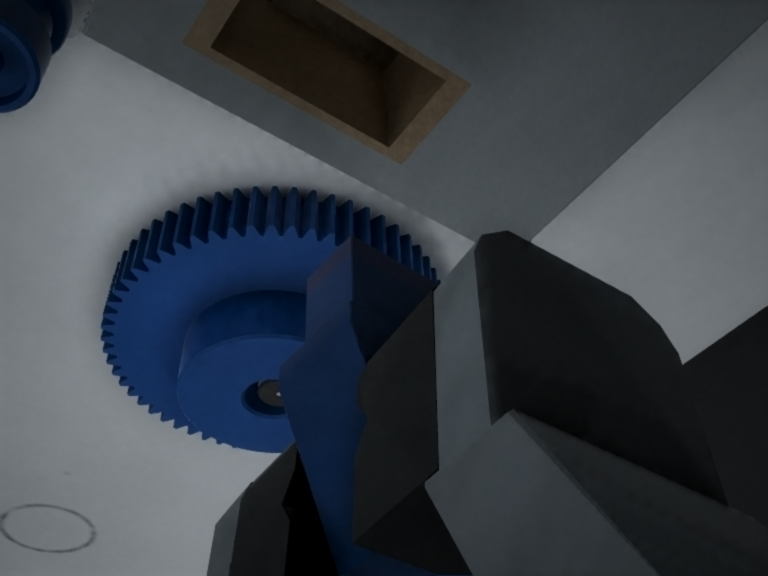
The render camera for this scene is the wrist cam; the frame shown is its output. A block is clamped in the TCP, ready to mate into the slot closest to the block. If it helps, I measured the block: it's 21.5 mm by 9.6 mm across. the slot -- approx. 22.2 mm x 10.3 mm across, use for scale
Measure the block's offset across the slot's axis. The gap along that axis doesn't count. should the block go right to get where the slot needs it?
no
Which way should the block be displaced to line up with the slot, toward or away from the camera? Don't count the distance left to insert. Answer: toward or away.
toward
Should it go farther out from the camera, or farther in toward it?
Farther in toward the camera, 10.1 mm.
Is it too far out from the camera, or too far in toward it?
Too far out from the camera, 10.1 mm.
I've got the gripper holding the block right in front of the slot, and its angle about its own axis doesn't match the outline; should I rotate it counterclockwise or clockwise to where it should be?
Rotate it 3.6° counterclockwise.
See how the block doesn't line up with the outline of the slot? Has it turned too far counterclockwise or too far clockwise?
clockwise
